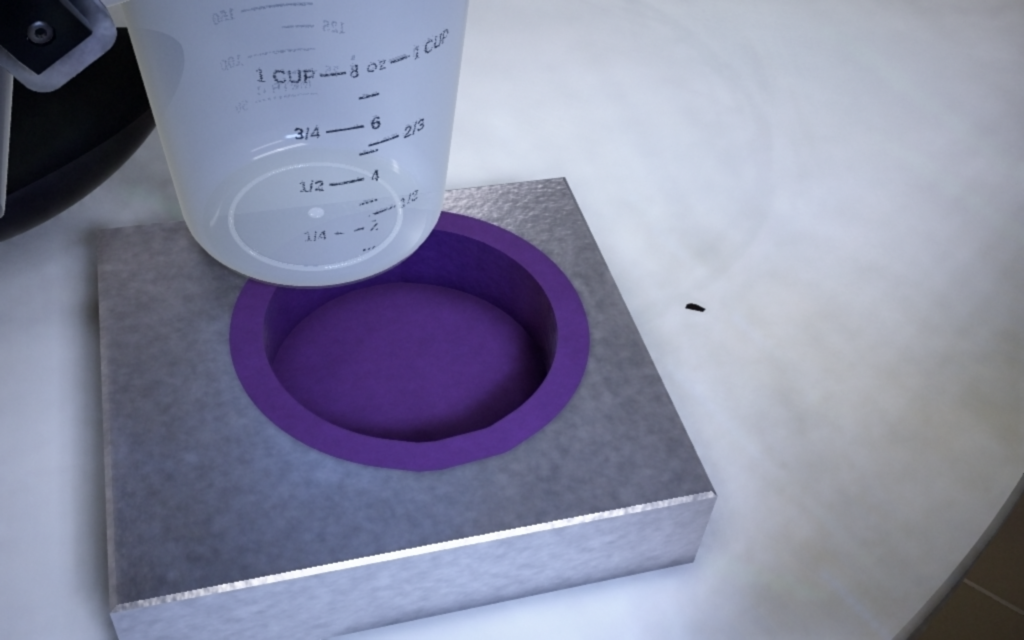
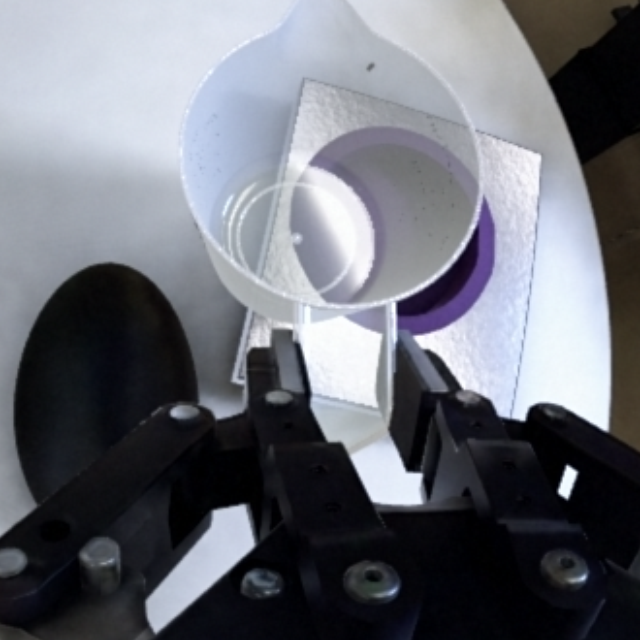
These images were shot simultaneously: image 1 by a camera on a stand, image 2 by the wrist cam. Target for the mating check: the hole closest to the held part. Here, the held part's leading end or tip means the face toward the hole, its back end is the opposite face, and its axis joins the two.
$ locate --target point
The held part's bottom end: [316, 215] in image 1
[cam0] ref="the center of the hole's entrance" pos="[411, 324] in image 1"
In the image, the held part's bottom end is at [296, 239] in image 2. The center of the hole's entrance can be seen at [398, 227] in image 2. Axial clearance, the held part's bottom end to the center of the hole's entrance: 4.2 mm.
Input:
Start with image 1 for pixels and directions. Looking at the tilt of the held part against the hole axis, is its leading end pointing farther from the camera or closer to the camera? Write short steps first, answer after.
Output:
If it were straight, the held part would be seen about 49° from end-on
It's seen about 52° from end-on
Its back end leans 52 - 49 = 3° farther from the camera, so its leading end points closer to the camera
=> closer

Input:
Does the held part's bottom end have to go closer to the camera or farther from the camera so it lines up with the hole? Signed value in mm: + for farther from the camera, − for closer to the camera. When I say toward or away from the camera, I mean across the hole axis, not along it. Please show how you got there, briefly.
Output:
Image 1: leading end at [316, 215], hole at [411, 324]
Image 2: leading end at [296, 239], hole at [398, 227]
Let g be the gap along the axis, d the offset away from image 1's camera, and s the offset to the right in image 1
s ≈ -24.0 mm
In image 1 it looks 28.8 mm out along the axis: 0.69 g + 0.72 d + 0.04 s = 28.8
In image 2 it looks -21.9 mm across the axis (down is positive): -0.89 d - 0.47 s = -21.9
Solving: g = 4.2 mm, d = 37.3 mm
=> -37.3

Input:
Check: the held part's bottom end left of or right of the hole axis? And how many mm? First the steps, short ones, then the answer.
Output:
Leading end at [316, 215], hole at [411, 324]
Gap along the axis ≈ 4.2 mm
Pushed straight in, it lands at [317, 227]
Its miss has a component of 92.2 px left
Scale that way ≈ 3.85 px/mm
Offset = 92.2 / 3.85 = 23.9 mm
=> 23.9 mm left

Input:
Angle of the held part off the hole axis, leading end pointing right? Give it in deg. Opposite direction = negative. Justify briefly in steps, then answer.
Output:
Leading end at [316, 215]
50 mm back along its center line: [303, 50]
If it were straight, that would be at [307, 55]
The difference has a component of 3.6 px left
At about 4.26 px/mm, that's 3.6 / 4.26 = 0.8 mm
Its back end leans asin(0.8 / 50) = 1° that way, so its leading end points right
=> 1

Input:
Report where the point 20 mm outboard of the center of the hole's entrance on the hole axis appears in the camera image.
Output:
[412, 266]

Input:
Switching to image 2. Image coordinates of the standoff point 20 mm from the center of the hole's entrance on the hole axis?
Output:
[415, 212]

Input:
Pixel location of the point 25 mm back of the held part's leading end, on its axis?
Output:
[305, 220]

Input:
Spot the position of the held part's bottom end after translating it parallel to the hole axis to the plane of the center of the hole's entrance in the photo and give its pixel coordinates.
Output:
[294, 242]
